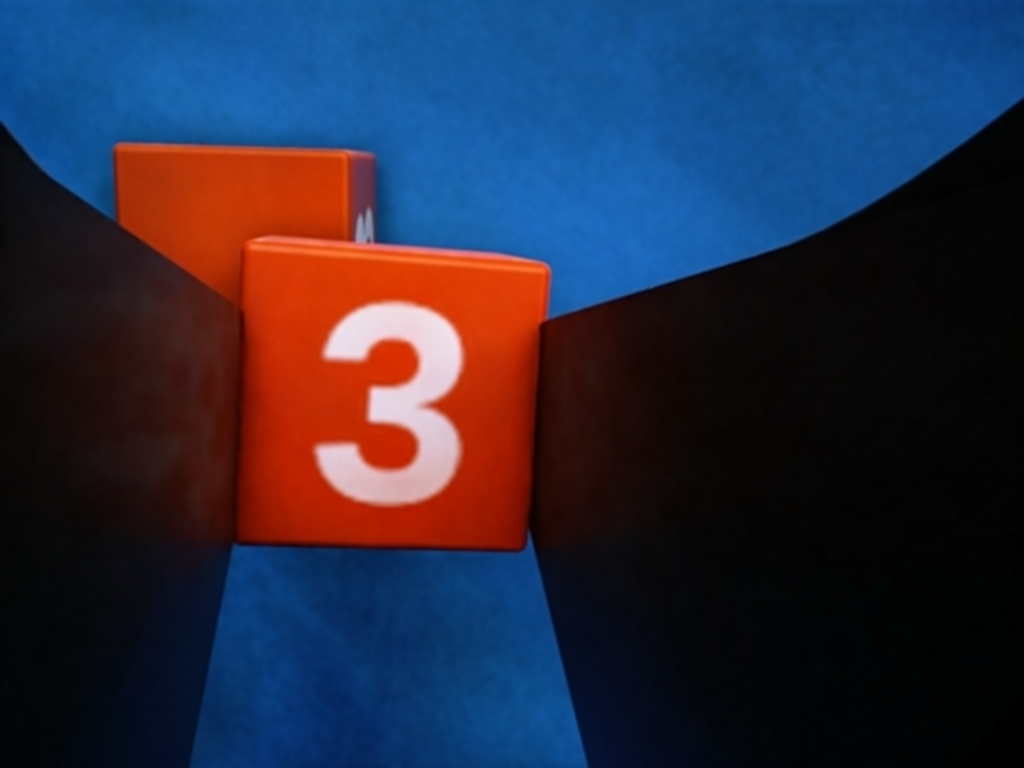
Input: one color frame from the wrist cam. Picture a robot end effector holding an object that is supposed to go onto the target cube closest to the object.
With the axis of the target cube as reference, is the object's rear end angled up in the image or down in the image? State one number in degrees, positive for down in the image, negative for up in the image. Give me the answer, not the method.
-3

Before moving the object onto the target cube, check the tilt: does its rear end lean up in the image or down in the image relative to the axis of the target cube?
Up

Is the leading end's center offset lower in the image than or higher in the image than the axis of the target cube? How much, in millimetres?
Lower, 11.8 mm

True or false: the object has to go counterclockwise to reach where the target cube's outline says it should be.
True.

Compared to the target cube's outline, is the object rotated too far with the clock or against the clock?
with

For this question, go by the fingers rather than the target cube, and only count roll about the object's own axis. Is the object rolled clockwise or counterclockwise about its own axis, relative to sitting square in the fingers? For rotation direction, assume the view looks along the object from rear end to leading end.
Clockwise

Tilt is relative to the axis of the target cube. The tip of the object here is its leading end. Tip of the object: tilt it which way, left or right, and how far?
9° to the right

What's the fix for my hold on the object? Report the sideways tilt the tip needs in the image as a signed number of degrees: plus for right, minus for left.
9°
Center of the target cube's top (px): (233, 266)
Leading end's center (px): (379, 363)
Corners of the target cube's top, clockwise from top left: (108, 141), (350, 149), (351, 383), (121, 377)
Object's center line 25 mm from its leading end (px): (389, 397)
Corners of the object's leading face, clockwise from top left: (263, 234), (504, 253), (486, 482), (252, 473)
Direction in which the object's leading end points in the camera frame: [-0.17, -0.16, 0.97]
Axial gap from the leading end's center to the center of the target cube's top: 4.4 mm
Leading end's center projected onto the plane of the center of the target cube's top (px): (383, 356)
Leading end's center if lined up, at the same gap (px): (224, 269)
